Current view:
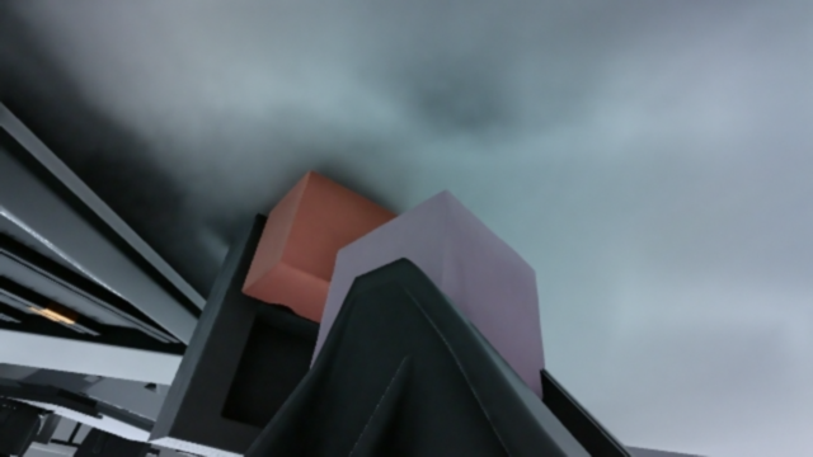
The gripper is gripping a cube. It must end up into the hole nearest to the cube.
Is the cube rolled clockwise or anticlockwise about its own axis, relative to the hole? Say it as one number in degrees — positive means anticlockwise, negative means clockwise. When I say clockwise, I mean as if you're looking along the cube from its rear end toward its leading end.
-3
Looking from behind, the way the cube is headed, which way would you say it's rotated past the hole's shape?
Clockwise.
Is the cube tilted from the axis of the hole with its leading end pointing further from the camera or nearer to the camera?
nearer
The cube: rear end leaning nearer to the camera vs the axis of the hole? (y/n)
no
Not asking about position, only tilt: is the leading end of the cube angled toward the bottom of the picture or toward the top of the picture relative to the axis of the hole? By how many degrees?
0°
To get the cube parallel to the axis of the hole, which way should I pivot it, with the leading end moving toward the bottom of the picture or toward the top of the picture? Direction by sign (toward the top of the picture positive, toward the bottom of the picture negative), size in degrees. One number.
0
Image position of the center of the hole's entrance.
(296, 374)
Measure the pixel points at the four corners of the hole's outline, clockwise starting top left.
(260, 302), (358, 339), (333, 447), (219, 416)
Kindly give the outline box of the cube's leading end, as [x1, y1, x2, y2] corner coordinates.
[304, 249, 429, 437]
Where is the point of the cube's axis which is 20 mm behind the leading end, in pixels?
(442, 316)
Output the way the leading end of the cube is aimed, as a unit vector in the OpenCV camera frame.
[-0.73, 0.40, 0.55]
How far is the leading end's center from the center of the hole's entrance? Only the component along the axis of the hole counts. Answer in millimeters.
52.6 mm
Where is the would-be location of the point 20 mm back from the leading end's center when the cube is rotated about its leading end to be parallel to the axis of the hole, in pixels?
(426, 323)
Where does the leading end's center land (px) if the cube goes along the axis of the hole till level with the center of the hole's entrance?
(295, 373)
